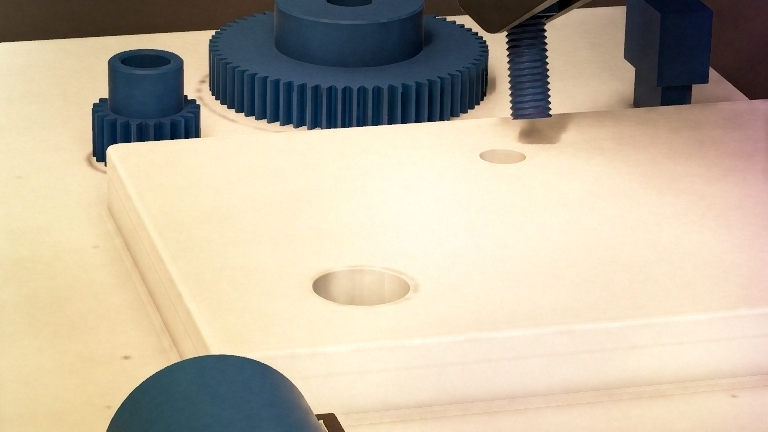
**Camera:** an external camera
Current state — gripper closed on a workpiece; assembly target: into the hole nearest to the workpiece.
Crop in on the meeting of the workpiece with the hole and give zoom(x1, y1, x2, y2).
zoom(420, 0, 660, 240)
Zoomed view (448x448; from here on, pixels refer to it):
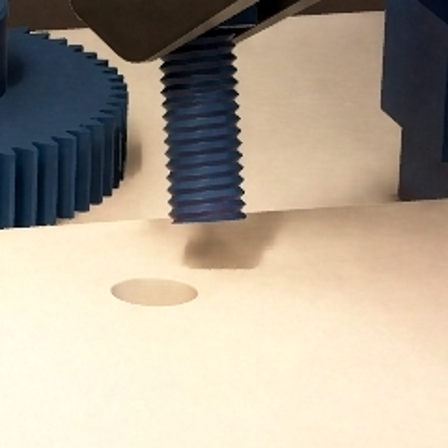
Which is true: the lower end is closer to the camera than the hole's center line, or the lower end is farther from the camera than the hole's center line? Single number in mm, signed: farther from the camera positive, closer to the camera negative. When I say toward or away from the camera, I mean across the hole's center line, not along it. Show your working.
Lower end at (207, 220), hole at (154, 290)
Gap along the axis ≈ 5.8 mm
Pushed straight in, it lands at (205, 272)
Its miss has a component of 20.0 px farther from the camera
Scale that way ≈ 3.2 px/mm
Offset = 20.0 / 3.2 = 6.2 mm
=> 6.2
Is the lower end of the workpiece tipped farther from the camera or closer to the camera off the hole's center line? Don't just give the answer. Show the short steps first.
If it were straight, the workpiece would be seen about 71° from end-on
It's seen about 88° from end-on
Its top leans 88 - 71 = 17° farther from the camera, so its lower end points closer to the camera
=> Closer
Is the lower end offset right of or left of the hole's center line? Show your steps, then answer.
Lower end at (207, 220), hole at (154, 290)
Gap along the axis ≈ 5.8 mm
Pushed straight in, it lands at (205, 272)
Its miss has a component of 50.3 px right
Scale that way ≈ 9.5 px/mm
Offset = 50.3 / 9.5 = 5.3 mm
=> Right
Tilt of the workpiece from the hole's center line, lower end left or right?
Right
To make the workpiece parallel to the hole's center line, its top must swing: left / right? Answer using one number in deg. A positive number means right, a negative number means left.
6
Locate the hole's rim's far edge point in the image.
(155, 276)
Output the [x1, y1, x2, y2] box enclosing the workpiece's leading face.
[168, 218, 246, 223]
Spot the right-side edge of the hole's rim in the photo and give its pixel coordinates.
(197, 292)
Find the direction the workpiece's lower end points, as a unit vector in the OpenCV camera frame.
[0.06, 1.00, 0.06]
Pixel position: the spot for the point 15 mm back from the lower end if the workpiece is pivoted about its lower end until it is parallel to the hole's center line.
(213, 85)
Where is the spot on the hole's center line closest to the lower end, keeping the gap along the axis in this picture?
(156, 238)
